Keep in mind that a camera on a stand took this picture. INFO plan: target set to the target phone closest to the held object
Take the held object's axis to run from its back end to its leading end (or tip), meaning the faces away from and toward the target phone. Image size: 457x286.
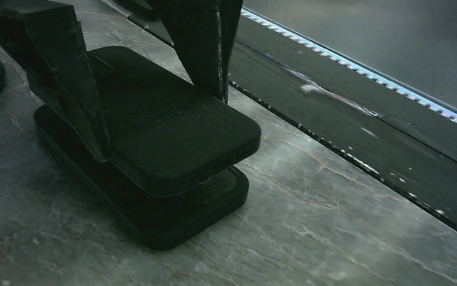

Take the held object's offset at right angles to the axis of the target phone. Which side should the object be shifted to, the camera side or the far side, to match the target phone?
The far side, 2.7 mm.
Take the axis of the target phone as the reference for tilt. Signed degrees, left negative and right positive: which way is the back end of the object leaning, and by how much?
-2°
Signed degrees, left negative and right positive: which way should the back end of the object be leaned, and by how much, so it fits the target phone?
+2°
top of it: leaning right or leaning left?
left
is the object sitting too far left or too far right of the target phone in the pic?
too far right
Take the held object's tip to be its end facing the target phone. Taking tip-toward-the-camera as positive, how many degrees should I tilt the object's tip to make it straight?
-3 degrees
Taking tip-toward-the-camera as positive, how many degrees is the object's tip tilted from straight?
3 degrees
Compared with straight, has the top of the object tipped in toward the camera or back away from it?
It has tipped 3 degrees back away from the camera.
